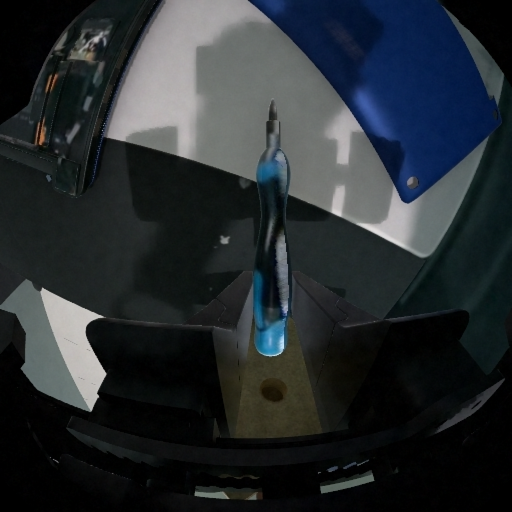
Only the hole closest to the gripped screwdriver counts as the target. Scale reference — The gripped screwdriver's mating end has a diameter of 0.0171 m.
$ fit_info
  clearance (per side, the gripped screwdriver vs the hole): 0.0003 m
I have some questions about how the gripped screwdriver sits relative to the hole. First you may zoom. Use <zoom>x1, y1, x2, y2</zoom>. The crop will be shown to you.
<zoom>180, 210, 400, 430</zoom>
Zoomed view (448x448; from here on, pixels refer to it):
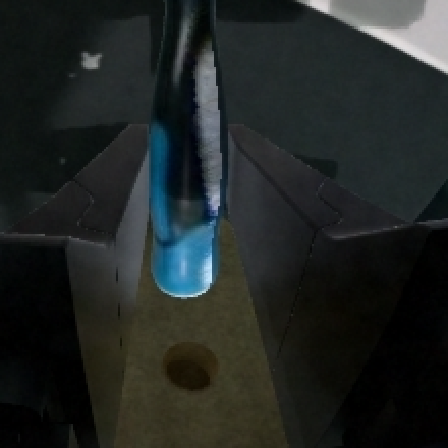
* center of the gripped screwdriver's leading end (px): [184, 284]
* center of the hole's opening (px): [190, 365]
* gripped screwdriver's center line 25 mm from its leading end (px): [187, 202]
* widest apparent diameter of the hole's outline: 58 px
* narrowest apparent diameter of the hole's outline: 48 px
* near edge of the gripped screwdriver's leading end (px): [177, 301]
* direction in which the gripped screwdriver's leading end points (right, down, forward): [0.00, 0.96, 0.28]
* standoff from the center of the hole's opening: 34 mm
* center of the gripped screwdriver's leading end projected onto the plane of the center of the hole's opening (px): [166, 347]

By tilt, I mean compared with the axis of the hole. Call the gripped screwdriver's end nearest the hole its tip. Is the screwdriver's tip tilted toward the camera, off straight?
Yes.

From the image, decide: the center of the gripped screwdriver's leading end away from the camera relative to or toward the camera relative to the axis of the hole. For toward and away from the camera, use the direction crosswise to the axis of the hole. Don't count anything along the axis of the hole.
away

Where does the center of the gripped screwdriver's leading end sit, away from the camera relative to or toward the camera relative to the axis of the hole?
away
